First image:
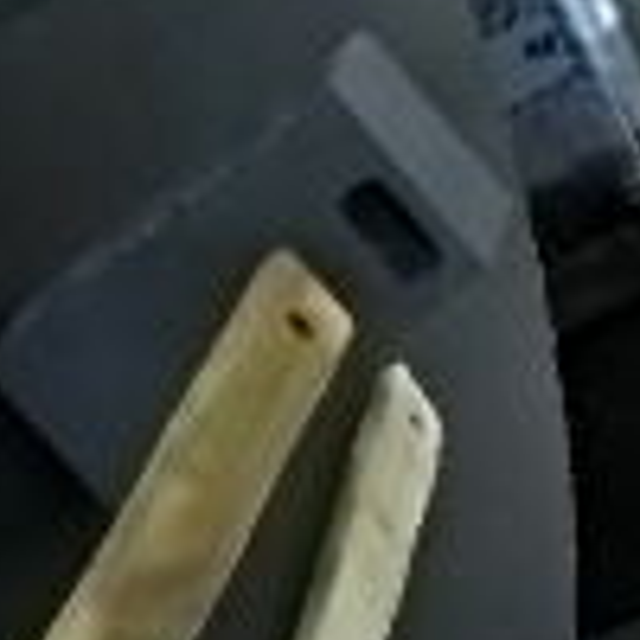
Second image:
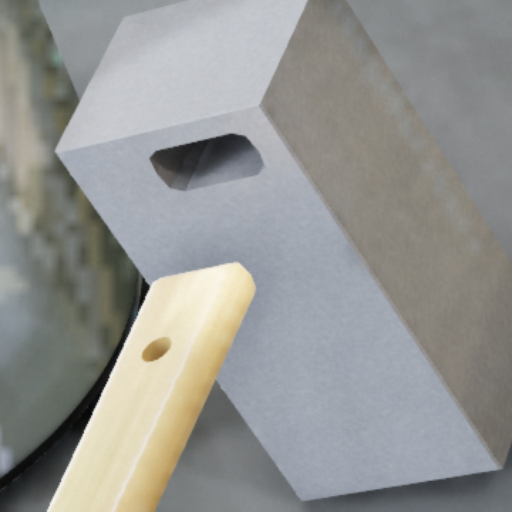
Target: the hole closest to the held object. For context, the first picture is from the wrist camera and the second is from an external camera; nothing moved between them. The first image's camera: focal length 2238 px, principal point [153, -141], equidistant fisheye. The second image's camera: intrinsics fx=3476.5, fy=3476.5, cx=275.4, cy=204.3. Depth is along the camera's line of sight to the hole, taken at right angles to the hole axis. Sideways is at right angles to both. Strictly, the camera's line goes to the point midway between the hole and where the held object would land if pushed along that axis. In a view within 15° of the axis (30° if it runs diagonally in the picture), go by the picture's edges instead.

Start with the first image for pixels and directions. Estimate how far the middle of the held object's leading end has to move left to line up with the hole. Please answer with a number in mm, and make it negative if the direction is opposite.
-8.0
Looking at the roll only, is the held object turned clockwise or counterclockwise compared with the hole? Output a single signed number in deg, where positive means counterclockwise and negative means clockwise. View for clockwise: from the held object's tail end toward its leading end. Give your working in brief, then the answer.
Across its leading end, its midline runs from [272, 252] to [345, 334]
Matched to the hole, that would run from [272, 252] to [344, 334]
So it's rolled about 0°
=> 0
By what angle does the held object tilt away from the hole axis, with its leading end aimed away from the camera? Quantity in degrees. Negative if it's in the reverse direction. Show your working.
If it were straight, the held object would be seen about 25° from end-on
It's seen about 24° from end-on
Its tail end leans 25 - 24 = 1° closer to the camera, so its leading end points farther from the camera
=> 1
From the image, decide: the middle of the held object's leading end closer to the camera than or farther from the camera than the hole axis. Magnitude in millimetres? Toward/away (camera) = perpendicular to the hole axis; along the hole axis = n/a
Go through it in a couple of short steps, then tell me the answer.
The first image: leading end at [308, 293], hole at [391, 231]
The second image: leading end at [207, 279], hole at [207, 162]
Let g be the gap along the axis, d the offset away from the first image's camera, and s the offset to the right in the first image
s ≈ -8.0 mm
In the first image it looks 15.1 mm out along the axis: 0.38 g + 0.93 d + 0.03 s = 15.1
In the second image it looks 17.5 mm out along the axis: 0.73 g + 0.19 d - 0.65 s = 17.5
Solving: g = 14.1 mm, d = 10.8 mm
=> Farther, 10.8 mm
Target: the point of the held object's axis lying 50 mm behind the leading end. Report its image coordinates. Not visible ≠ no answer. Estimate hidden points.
[244, 415]
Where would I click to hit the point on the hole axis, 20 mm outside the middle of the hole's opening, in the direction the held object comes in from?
[372, 273]
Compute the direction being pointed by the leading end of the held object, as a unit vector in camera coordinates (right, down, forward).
[0.25, -0.18, 0.95]
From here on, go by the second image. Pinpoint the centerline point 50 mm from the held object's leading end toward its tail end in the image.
[104, 498]
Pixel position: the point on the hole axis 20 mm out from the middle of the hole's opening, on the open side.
[168, 244]
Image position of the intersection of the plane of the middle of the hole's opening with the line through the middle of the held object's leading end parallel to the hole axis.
[233, 222]
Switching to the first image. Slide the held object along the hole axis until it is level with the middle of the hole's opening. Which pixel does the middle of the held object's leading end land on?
[324, 263]
